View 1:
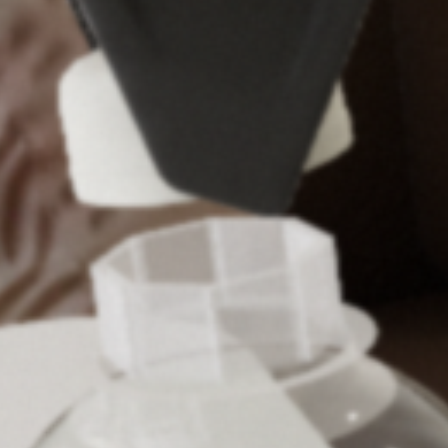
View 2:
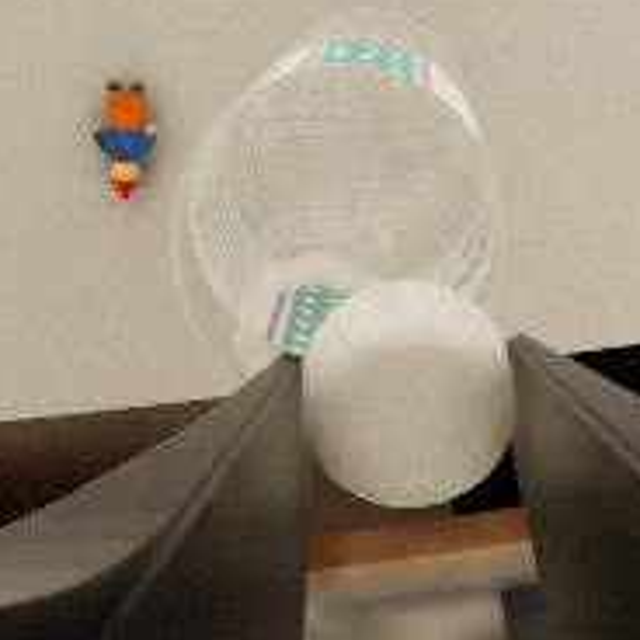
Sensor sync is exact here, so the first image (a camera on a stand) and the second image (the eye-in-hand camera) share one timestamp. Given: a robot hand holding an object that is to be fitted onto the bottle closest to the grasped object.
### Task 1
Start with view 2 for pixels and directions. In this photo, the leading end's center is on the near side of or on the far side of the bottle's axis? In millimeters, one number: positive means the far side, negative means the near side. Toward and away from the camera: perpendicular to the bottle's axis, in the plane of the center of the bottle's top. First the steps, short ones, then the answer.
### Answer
View 2: leading end at (406, 379), bottle at (313, 348)
View 1: leading end at (212, 164), bottle at (210, 251)
Let g be the gap along the axis, d the offset away from view 2's camera, and s the offset to the right in view 2
s ≈ 13.3 mm
In view 2 it looks 1.4 mm out along the axis: 0.46 g + 0.88 d - 0.1 s = 1.4
In view 1 it looks 8.8 mm out along the axis: 0.96 g - 0.02 d + 0.29 s = 8.8
Solving: g = 5.2 mm, d = 0.4 mm
=> 0.4
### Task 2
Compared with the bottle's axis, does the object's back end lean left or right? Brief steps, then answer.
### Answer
Leading end at (406, 379)
10 mm back along its center line: (409, 412)
If it were straight, that would be at (406, 416)
The difference has a component of 2.9 px right
At about 7.87 px/mm, that's 2.9 / 7.87 = 0.4 mm
Its back end leans asin(0.4 / 10) = 2° that way, so its leading end points left
=> right
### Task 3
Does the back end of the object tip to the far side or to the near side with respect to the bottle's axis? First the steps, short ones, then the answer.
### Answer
Leading end at (406, 379)
10 mm back along its center line: (409, 412)
If it were straight, that would be at (406, 416)
The difference has a component of 5.0 px to the near side
At about 6.78 px/mm, that's 5.0 / 6.78 = 0.7 mm
Its back end leans asin(0.7 / 10) = 4° that way, so its leading end points to the far side
=> near side
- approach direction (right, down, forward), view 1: [0.16, 0.96, 0.24]
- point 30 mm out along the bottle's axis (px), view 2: (288, 467)
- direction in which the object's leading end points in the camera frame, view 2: [-0.01, -0.35, 0.94]
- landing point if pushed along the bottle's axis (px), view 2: (406, 362)
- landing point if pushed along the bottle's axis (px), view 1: (219, 212)
